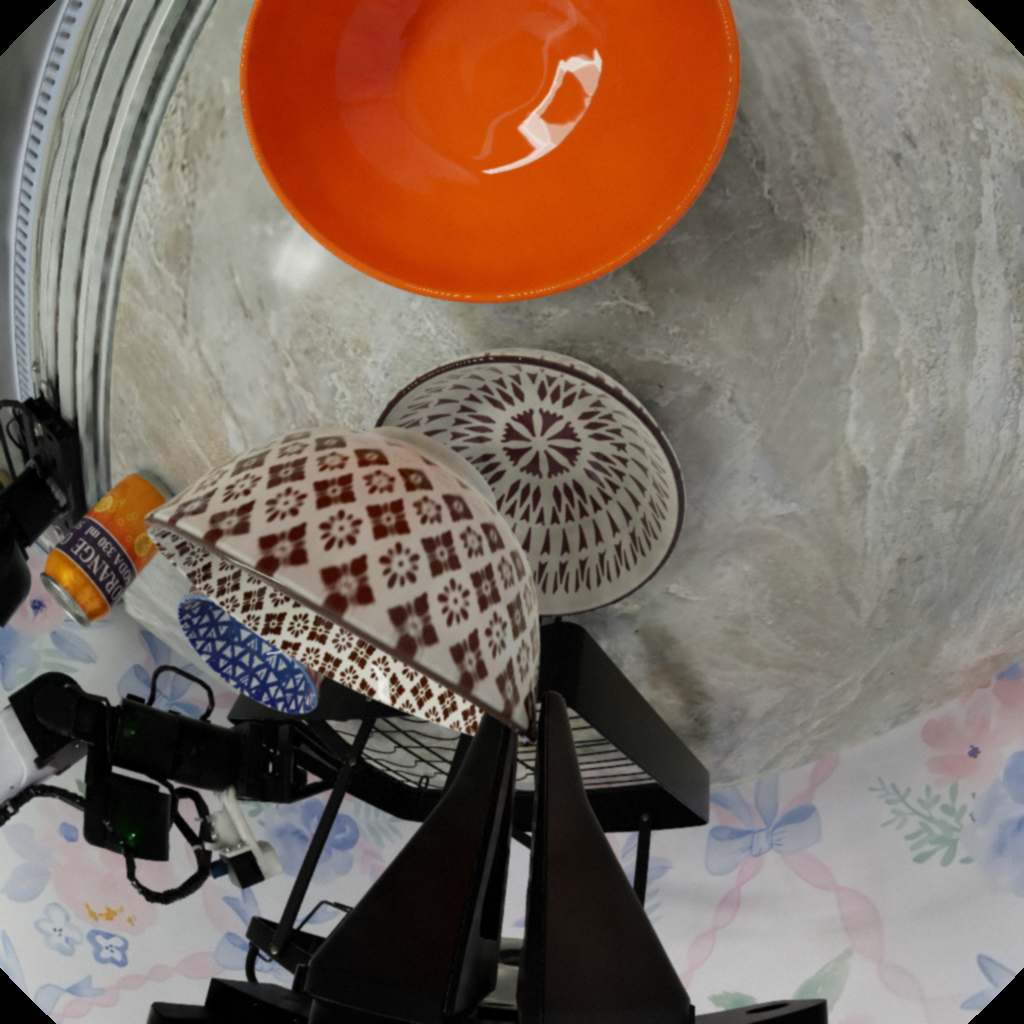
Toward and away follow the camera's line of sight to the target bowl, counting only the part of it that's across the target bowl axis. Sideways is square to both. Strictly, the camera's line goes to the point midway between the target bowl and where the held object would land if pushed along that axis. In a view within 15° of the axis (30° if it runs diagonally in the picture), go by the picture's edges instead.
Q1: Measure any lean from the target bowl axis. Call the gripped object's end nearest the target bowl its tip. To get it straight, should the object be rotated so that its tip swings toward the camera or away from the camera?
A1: Away from the camera
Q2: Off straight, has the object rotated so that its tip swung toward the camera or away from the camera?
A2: Toward the camera
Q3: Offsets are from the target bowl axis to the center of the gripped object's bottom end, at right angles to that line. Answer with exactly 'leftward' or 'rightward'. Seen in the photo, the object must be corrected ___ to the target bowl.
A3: rightward
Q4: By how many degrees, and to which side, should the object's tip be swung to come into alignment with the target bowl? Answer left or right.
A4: 3 degrees, left
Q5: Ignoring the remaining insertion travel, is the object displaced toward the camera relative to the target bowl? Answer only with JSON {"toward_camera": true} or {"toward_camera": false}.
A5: {"toward_camera": true}
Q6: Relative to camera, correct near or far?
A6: Far
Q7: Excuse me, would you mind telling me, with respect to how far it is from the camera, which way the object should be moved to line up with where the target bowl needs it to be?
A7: Farther from the camera
